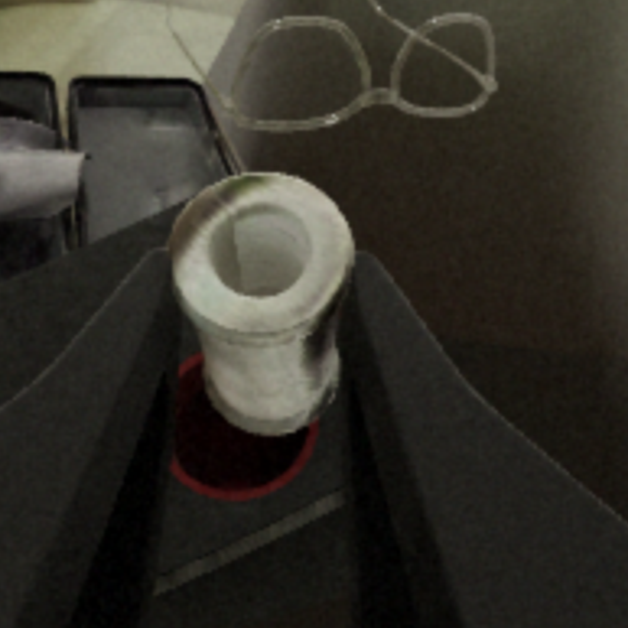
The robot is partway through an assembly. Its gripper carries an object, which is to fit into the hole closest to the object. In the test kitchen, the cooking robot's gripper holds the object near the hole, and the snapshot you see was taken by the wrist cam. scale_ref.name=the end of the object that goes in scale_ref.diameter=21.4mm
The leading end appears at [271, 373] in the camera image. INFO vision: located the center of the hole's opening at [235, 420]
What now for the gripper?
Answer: Move the object 8 mm left and 3 mm down in the image. Then guide it straight in.
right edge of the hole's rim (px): [309, 419]
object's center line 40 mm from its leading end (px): [258, 283]
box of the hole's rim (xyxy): [161, 352, 309, 491]
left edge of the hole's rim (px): [161, 419]

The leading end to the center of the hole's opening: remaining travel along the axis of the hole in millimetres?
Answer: Unclear when looking along the axis: about 13 to 32 mm. A look from the side would settle it.
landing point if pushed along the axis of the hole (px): [276, 406]
